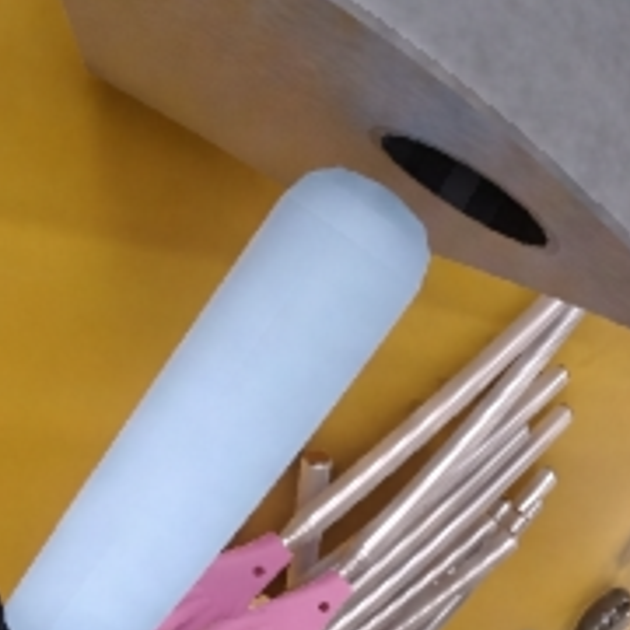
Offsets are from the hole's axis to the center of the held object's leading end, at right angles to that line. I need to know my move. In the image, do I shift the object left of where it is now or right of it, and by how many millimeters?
Right of it, 5.4 mm
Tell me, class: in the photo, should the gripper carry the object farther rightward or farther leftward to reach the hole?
It should carry it farther rightward.
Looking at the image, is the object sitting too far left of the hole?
Yes
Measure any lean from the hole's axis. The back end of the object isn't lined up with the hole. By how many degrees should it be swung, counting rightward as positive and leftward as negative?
+4°
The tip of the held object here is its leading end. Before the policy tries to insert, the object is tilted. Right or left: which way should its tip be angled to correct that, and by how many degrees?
Left, 4 degrees
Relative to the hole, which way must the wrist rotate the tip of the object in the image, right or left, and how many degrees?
Left, 4 degrees
